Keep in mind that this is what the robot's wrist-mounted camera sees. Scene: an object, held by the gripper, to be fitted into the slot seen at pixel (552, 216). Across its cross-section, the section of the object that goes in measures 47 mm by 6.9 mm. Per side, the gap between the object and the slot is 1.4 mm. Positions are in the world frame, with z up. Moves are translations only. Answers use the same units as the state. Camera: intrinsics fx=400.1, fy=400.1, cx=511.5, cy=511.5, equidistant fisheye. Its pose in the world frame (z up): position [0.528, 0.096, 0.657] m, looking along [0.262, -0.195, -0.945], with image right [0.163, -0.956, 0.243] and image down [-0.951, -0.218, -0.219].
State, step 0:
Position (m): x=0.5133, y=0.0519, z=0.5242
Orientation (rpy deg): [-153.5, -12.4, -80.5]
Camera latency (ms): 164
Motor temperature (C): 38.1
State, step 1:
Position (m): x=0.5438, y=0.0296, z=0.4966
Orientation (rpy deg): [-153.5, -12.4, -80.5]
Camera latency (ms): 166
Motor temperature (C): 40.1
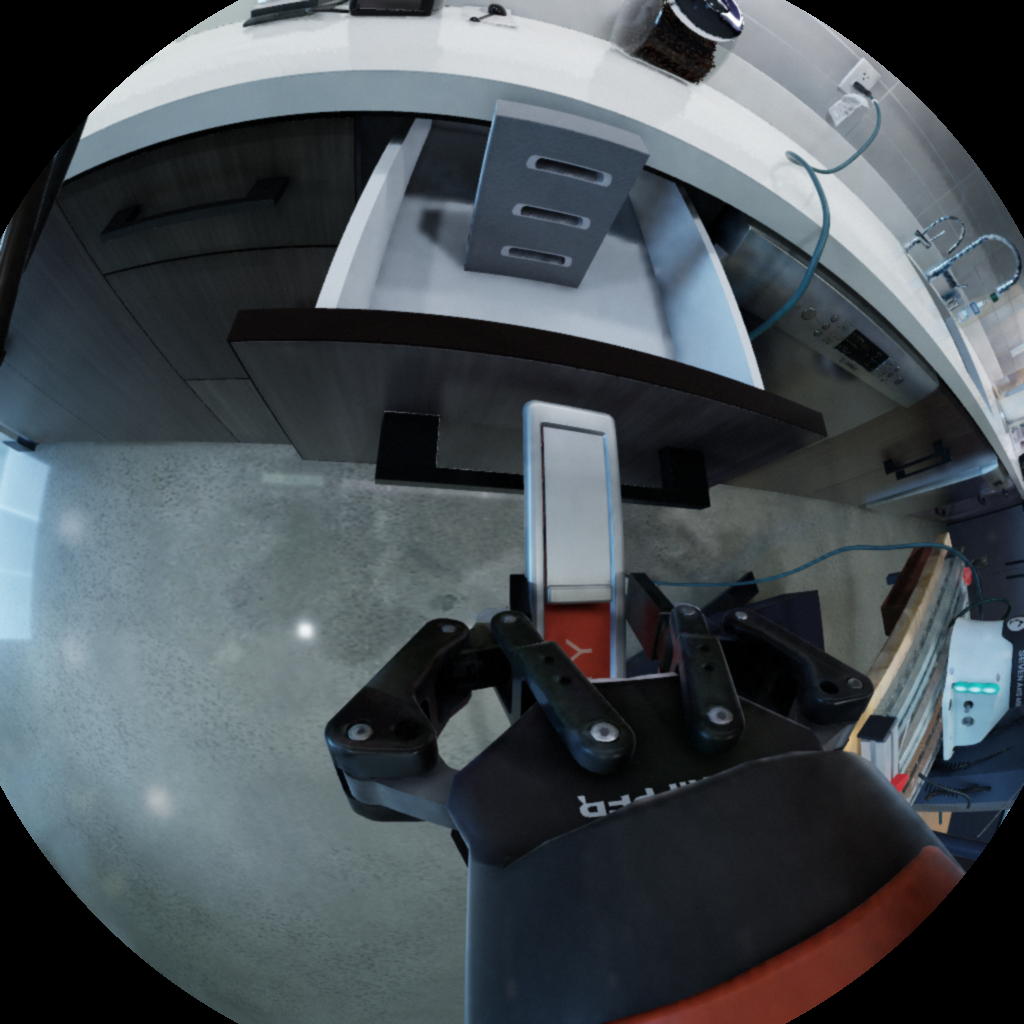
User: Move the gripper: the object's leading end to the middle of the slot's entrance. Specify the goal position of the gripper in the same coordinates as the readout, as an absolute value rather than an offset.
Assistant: x=0.7300, y=0.0520, z=0.4745
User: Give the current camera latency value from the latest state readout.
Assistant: 166 ms
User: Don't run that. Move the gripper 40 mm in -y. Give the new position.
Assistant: x=0.5438, y=-0.0104, z=0.4966
